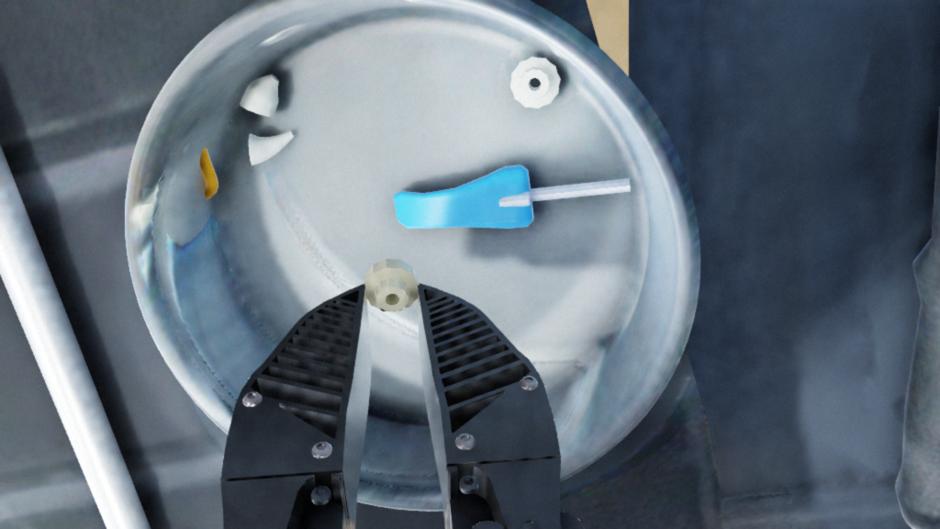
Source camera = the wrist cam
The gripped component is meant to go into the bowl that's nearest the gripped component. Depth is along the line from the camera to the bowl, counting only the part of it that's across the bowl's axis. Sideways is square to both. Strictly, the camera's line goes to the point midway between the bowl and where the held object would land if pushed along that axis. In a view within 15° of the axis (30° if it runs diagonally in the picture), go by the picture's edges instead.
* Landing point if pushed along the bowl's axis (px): (395, 272)
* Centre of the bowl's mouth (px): (399, 276)
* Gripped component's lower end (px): (391, 279)
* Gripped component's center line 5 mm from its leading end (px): (392, 290)
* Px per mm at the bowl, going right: 3.6
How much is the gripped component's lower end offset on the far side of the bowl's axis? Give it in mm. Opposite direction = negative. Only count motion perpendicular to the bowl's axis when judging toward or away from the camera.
-0.4
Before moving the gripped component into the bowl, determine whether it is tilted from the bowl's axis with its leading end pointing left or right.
Left
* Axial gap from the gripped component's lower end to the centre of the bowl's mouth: 5.1 mm
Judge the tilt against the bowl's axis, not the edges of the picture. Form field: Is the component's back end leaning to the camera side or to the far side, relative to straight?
The back end leans 6° to the far side.
